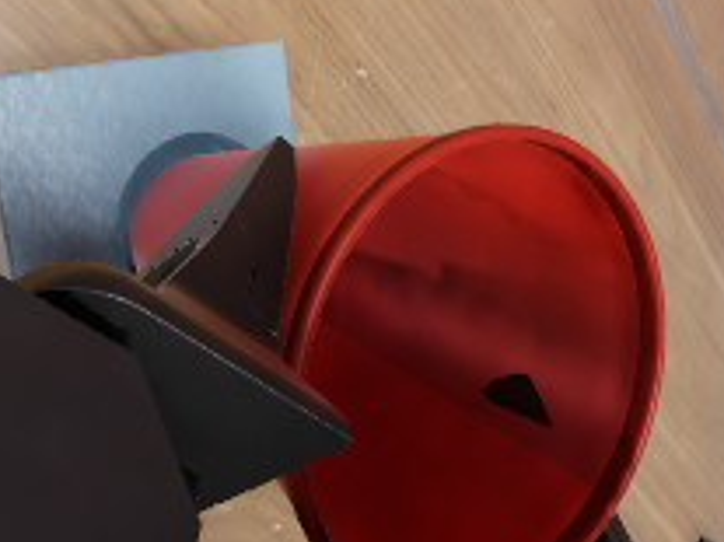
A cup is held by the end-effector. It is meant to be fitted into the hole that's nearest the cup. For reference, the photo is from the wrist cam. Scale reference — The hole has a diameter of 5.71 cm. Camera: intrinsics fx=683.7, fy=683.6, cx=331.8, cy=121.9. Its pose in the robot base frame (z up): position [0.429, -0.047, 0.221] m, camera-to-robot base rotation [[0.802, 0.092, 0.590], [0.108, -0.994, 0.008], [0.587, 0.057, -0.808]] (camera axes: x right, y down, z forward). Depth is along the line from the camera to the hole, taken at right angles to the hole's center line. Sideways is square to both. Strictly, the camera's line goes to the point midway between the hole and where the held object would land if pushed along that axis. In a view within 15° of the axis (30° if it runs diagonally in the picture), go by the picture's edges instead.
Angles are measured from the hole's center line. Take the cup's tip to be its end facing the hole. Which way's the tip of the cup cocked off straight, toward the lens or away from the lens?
Away

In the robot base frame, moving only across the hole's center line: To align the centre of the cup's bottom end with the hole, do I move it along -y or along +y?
+y

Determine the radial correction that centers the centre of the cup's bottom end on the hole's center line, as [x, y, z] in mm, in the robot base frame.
[0.9, 3.5, 0.0]

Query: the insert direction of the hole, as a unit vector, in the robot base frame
[0.00, 0.00, -1.00]

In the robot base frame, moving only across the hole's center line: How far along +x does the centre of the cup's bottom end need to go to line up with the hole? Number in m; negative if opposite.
0.001

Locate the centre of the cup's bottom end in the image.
(209, 231)

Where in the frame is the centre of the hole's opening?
(200, 215)

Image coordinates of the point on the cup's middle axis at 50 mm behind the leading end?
(272, 260)

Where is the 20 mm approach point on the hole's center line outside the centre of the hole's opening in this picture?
(227, 226)

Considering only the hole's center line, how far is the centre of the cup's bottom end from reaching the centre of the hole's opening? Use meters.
Unclear from this far: probably 0.000 to 0.021 m. A closer look would help.

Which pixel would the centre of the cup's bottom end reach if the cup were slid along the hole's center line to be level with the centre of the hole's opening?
(196, 226)
